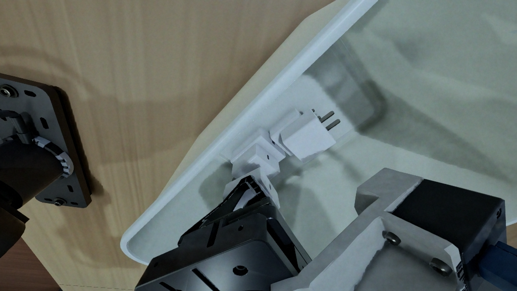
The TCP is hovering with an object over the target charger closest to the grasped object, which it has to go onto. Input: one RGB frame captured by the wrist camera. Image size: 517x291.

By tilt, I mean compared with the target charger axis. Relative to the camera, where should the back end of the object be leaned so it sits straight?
Away from the camera
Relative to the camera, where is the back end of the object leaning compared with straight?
Toward the camera
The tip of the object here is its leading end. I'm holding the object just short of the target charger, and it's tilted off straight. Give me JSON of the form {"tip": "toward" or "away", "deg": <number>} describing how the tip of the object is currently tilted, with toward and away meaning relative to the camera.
{"tip": "away", "deg": 13}
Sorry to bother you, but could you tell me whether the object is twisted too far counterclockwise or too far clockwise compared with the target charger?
Clockwise
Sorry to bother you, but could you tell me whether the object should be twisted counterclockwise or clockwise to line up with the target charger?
Counterclockwise
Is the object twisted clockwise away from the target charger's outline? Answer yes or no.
Yes
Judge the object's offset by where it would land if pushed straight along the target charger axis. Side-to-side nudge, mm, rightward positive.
4.2 mm
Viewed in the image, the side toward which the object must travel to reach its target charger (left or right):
Right
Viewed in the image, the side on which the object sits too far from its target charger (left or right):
Left
